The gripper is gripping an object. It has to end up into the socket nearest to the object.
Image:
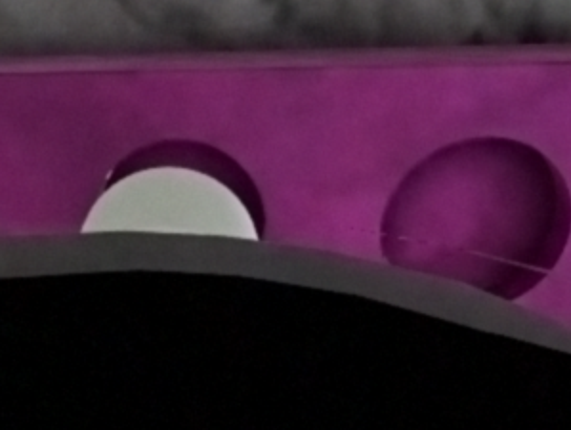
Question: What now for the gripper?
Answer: Tilt the object's rear end 5.6° to the left, pivoting on its leading end. Shift the object 2 mm toward the viewer. Then push it straight in.
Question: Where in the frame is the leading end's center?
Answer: (168, 254)
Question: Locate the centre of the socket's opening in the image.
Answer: (178, 225)
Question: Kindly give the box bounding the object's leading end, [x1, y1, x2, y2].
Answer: [79, 165, 257, 335]
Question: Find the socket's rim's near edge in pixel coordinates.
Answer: (207, 143)
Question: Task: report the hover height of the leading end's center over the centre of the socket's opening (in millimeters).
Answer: 17 mm
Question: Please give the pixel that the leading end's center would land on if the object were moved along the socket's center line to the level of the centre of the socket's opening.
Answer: (176, 232)
